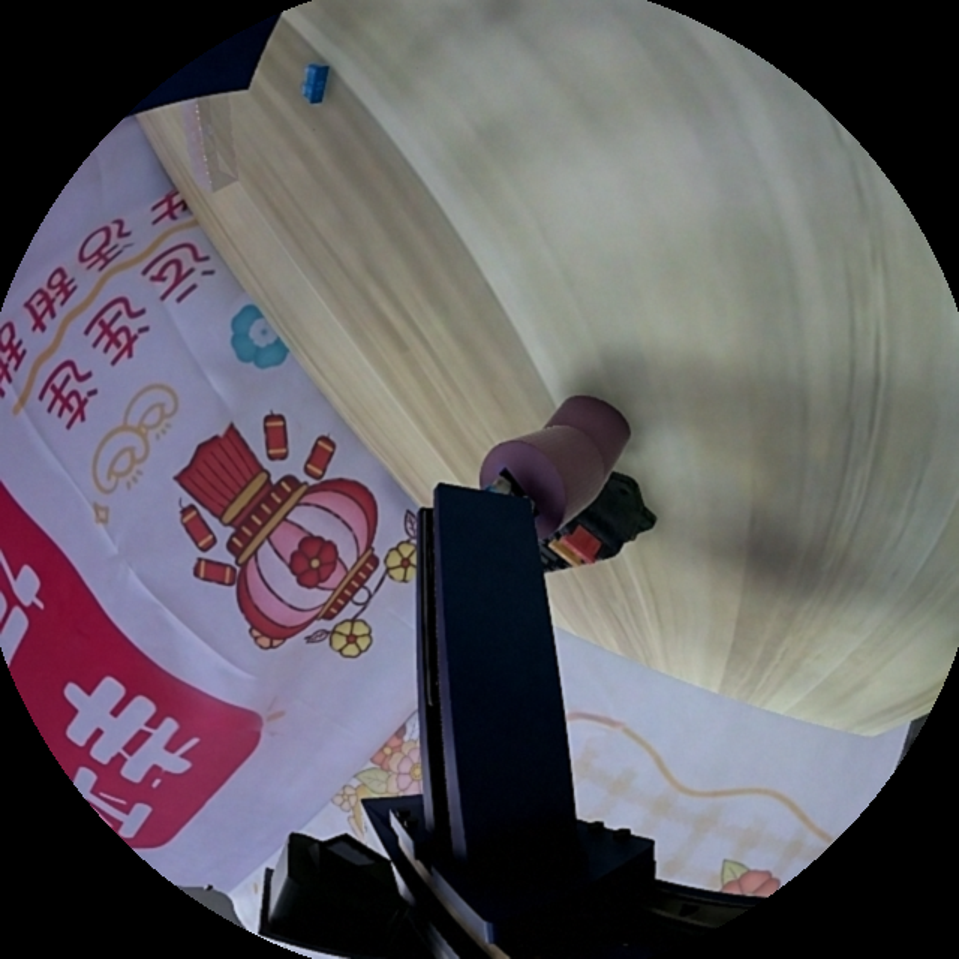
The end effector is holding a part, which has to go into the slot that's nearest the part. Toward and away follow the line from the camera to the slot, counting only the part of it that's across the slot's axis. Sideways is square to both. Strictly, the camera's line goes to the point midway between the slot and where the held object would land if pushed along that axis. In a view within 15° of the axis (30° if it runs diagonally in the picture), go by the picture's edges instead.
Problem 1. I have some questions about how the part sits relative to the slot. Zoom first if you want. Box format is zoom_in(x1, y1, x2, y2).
zoom_in(460, 390, 610, 540)
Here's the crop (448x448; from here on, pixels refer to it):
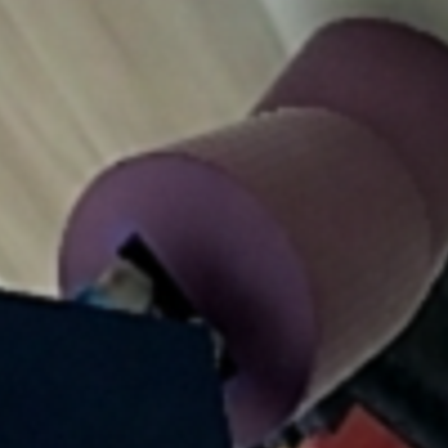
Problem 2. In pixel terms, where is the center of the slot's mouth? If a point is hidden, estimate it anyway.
x=176, y=309
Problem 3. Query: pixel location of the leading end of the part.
x=173, y=299
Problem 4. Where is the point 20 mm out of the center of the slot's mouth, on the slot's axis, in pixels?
x=51, y=376
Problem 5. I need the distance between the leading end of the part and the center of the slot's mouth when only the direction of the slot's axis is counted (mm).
2 mm
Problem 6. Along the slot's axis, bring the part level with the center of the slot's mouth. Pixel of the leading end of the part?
x=186, y=292
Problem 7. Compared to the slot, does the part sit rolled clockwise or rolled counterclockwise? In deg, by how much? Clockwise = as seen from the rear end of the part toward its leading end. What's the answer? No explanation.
0°
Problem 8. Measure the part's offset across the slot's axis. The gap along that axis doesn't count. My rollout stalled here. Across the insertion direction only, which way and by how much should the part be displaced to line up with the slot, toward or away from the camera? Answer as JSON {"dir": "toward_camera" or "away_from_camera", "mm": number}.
{"dir": "away_from_camera", "mm": 2}
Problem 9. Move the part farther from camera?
Yes
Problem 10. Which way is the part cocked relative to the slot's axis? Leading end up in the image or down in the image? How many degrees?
up, 22°
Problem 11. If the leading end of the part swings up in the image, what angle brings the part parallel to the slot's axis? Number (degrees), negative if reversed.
-22
